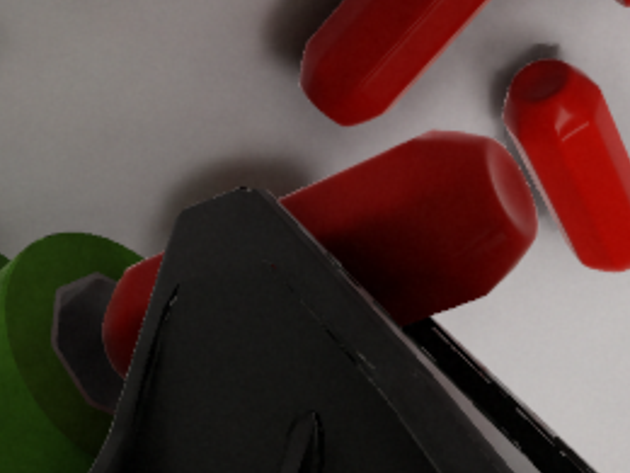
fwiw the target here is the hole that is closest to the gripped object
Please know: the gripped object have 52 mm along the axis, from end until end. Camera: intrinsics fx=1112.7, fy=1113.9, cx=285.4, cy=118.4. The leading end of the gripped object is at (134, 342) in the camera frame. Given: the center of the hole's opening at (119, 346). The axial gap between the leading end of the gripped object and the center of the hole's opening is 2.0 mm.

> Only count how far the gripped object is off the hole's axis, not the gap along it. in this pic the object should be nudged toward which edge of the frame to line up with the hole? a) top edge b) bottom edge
a
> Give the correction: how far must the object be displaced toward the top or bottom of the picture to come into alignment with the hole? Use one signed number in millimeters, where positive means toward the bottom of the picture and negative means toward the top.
-0.7 mm
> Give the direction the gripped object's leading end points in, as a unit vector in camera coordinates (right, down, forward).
[-0.79, 0.39, 0.48]
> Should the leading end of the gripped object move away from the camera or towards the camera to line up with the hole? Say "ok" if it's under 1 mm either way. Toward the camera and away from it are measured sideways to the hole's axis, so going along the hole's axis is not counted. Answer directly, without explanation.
ok
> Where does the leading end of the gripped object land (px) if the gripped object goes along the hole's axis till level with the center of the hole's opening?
(123, 350)
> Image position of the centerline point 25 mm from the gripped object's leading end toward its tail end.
(296, 276)
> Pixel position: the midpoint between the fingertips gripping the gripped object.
(332, 222)
